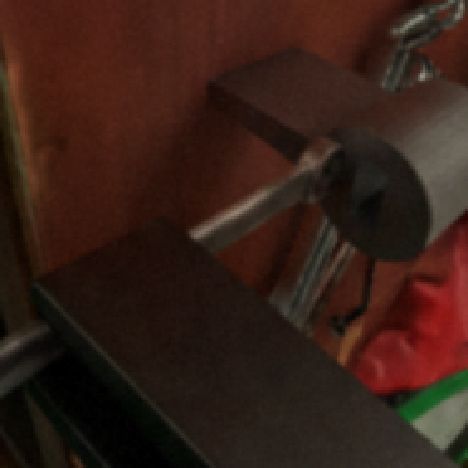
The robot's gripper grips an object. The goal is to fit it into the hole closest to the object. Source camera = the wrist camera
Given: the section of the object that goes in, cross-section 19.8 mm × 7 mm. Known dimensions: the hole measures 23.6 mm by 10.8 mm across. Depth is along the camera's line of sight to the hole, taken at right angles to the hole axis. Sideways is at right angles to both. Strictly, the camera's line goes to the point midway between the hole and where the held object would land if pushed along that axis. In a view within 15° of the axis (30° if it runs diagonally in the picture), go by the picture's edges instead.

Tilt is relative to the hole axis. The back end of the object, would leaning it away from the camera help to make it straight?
Yes
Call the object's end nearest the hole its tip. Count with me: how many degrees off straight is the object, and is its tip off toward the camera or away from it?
13 degrees, away from the camera.
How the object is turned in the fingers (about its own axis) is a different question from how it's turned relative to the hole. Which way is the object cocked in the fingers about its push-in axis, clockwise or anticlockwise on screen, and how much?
anticlockwise, 8°
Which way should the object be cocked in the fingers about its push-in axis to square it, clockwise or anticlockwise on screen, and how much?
clockwise, 8°
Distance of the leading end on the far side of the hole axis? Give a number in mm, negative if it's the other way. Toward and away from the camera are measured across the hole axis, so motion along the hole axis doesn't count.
1.4
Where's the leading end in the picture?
(334, 160)
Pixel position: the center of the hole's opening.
(366, 195)
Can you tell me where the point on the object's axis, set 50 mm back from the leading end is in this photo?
(229, 225)
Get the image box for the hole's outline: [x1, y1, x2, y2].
[347, 156, 388, 233]
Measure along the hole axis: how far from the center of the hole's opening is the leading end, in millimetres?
1.9 mm
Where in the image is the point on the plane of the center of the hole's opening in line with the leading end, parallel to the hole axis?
(338, 158)
